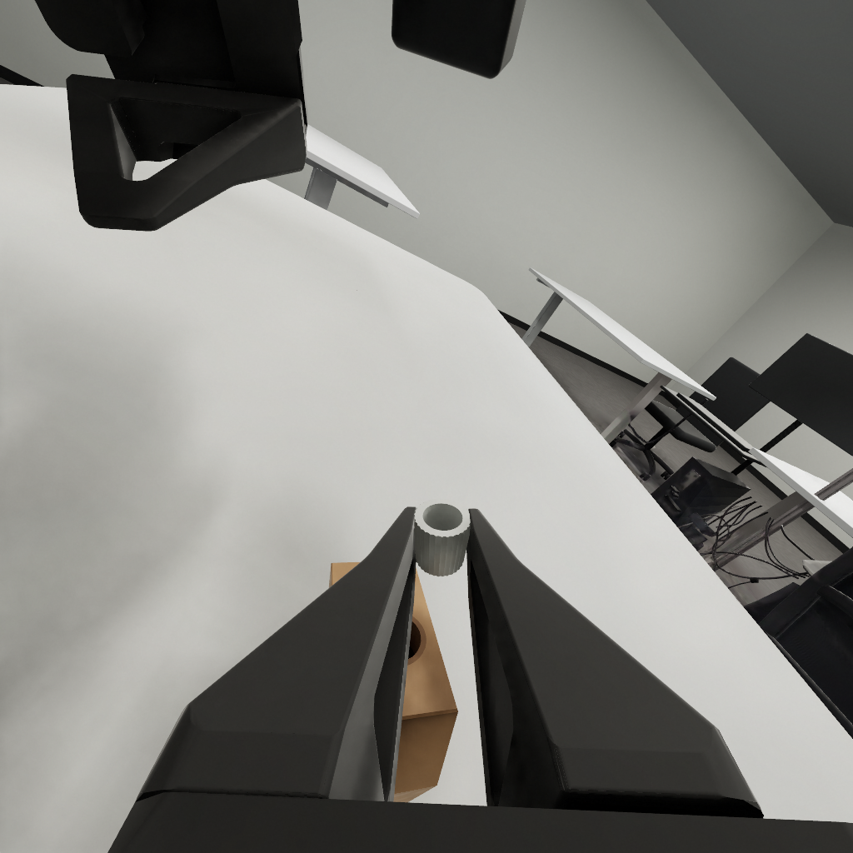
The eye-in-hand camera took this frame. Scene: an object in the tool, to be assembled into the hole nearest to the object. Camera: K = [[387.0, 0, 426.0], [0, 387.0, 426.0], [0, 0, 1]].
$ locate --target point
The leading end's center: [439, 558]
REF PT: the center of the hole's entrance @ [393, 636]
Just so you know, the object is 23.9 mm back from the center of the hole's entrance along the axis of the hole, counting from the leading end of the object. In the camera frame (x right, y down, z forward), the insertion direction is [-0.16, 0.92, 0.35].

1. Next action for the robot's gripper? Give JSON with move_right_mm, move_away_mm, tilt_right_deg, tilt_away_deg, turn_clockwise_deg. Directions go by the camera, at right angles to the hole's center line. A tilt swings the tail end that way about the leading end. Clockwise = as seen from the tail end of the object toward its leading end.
{"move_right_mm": -8.7, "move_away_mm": -8.7, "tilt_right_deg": 6, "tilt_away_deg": 8, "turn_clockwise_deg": 0}
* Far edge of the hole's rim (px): [398, 614]
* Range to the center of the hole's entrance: 13.1 cm
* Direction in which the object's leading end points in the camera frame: [-0.04, 0.88, 0.47]
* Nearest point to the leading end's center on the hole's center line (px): [405, 572]
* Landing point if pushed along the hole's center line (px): [426, 619]
